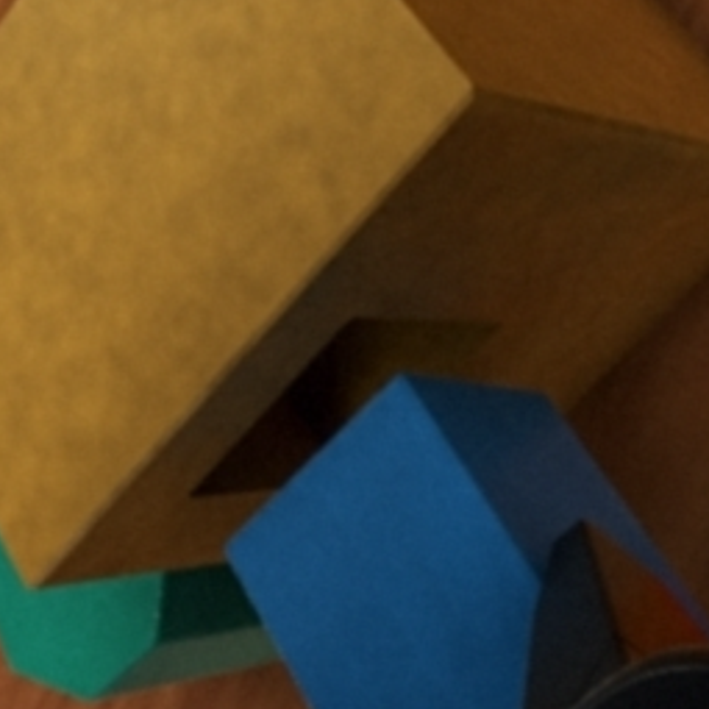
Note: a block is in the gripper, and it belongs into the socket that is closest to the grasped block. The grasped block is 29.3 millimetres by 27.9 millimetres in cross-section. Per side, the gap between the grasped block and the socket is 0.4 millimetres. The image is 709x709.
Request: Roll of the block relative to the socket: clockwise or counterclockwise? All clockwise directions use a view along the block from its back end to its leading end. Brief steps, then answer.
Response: Across its leading end, its midline runs from [303, 546] to [476, 379]
Matched to the socket, that would run from [308, 546] to [471, 379]
So it's rolled about 3° clockwise
Final answer: Clockwise

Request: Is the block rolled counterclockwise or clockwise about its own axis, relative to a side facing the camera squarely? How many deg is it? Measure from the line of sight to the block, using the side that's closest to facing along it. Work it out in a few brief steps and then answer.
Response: Across its leading end, its midline runs from [303, 546] to [476, 379]
Square to the camera, that would run from [277, 537] to [497, 393]
So it's rolled about 27° counterclockwise
Final answer: Counterclockwise, 27 degrees

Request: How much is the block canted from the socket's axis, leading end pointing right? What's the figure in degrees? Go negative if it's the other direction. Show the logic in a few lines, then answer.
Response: Leading end at [387, 465]
20 mm back along its center line: [489, 625]
If it were straight, that would be at [496, 623]
The difference has a component of 6.7 px left
At about 10.0 px/mm, that's 6.7 / 10.0 = 0.7 mm
Its back end leans asin(0.7 / 20) = 2° that way, so its leading end points right
Final answer: 2

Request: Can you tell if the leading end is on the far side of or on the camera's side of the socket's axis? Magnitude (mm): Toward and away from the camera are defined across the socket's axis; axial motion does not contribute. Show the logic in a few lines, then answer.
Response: Leading end at [387, 465], socket at [350, 407]
Gap along the axis ≈ 8.6 mm
Pushed straight in, it lands at [344, 402]
Its miss has a component of 7.5 px towards the camera
Scale that way ≈ 3.35 px/mm
Offset = 7.5 / 3.35 = 2.2 mm
Final answer: Camera's side, 2.2 mm

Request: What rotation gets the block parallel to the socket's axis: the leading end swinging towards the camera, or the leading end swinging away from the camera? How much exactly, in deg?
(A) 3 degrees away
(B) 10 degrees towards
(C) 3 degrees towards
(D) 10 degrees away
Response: C

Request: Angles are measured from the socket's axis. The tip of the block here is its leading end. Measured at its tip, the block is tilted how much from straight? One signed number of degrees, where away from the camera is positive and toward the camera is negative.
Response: +3°
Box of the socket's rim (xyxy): [185, 317, 504, 498]
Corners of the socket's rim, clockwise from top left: [350, 317], [504, 322], [350, 482], [185, 498]
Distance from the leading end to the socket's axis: 2.2 mm
